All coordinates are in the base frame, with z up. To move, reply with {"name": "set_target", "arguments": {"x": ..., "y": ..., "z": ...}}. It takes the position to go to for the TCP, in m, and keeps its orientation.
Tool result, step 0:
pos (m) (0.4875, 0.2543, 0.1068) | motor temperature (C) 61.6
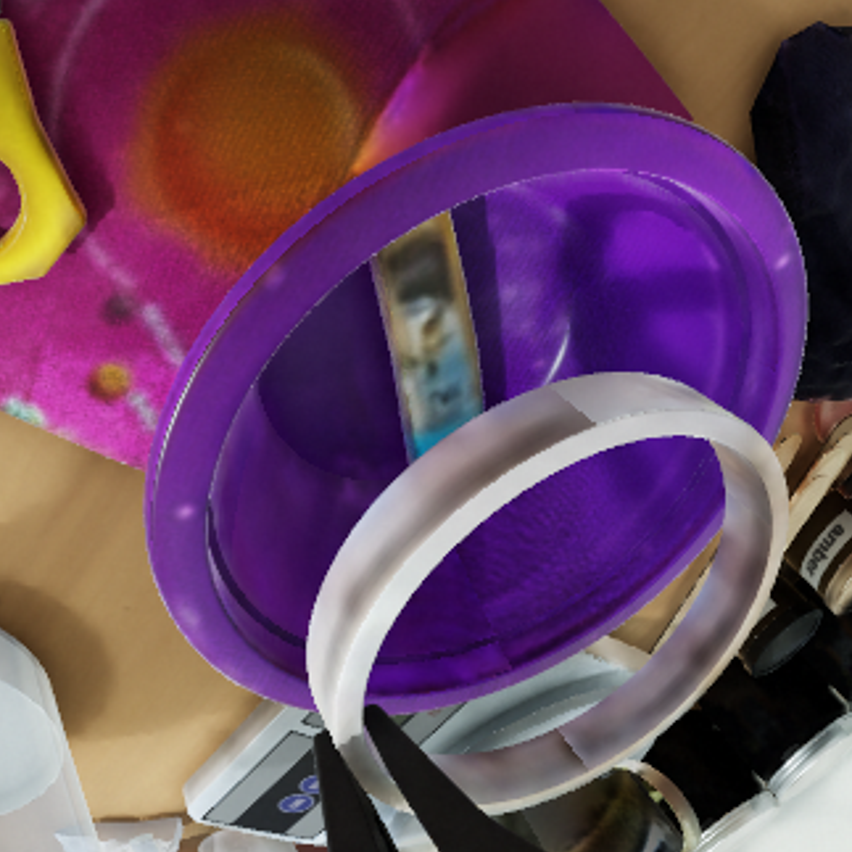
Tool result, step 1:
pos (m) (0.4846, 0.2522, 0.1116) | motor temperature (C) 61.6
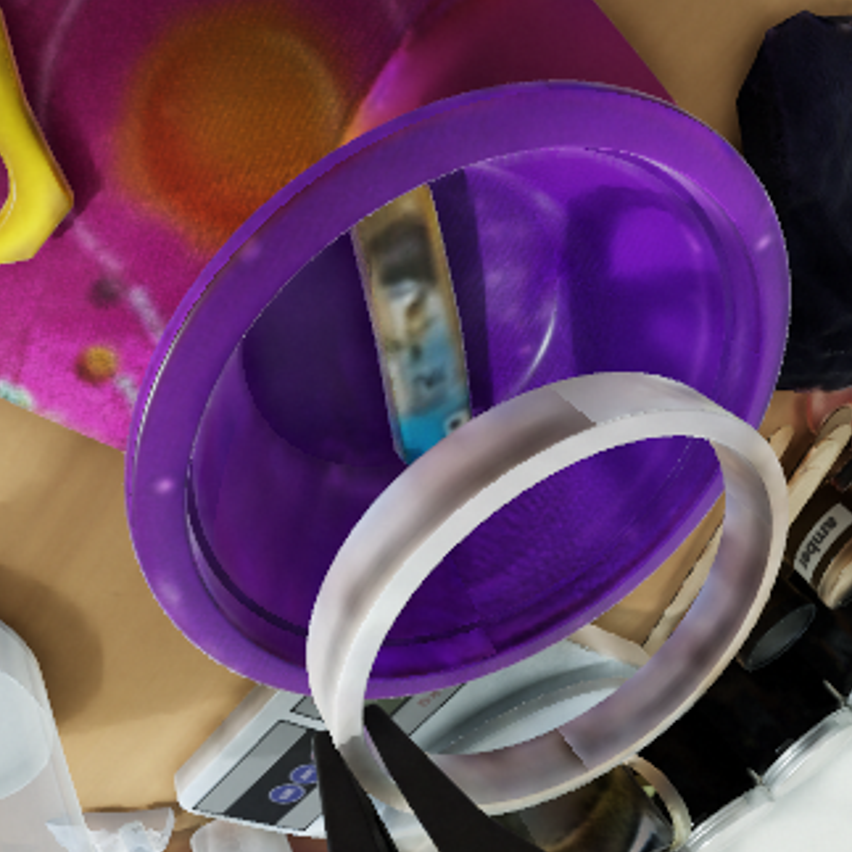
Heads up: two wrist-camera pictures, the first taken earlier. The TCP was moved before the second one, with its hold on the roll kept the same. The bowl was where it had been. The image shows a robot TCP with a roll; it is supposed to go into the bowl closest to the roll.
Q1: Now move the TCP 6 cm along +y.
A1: {"name": "set_target", "arguments": {"x": 0.4846, "y": 0.3122, "z": 0.1116}}
